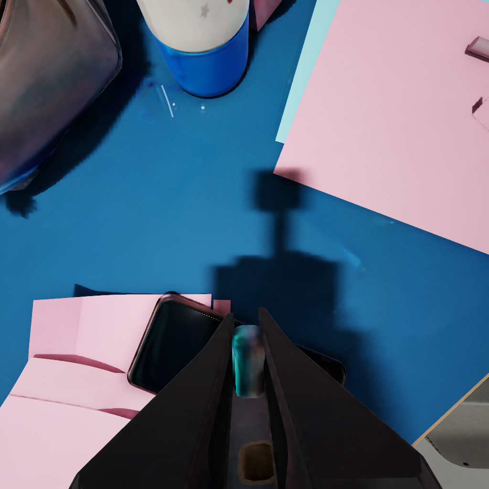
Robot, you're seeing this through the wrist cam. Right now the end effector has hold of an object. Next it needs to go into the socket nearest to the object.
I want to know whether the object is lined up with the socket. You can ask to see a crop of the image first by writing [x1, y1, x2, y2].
[140, 269, 360, 489]
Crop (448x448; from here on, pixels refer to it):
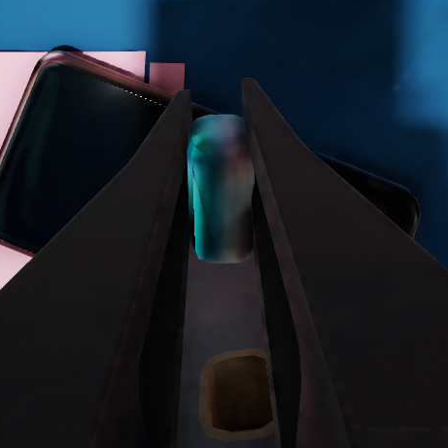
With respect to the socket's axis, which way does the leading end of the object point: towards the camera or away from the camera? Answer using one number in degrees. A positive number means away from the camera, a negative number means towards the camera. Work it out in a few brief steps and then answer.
If it were straight, the object would be seen about 58° from end-on
It's seen about 50° from end-on
Its rear end leans 58 - 50 = 8° towards the camera, so its leading end points away from the camera
So: 8
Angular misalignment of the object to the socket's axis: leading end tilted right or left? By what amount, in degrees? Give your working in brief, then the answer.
Leading end at [223, 244]
20 mm back along its center line: [221, 160]
If it were straight, that would be at [212, 155]
The difference has a component of 8.0 px right
At about 4.45 px/mm, that's 8.0 / 4.45 = 1.8 mm
Its rear end leans asin(1.8 / 20) = 5° that way, so its leading end points left
So: left, 5 deg
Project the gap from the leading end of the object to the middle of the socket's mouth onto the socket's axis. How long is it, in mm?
32.0 mm
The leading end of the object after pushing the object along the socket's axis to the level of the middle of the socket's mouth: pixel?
[241, 390]
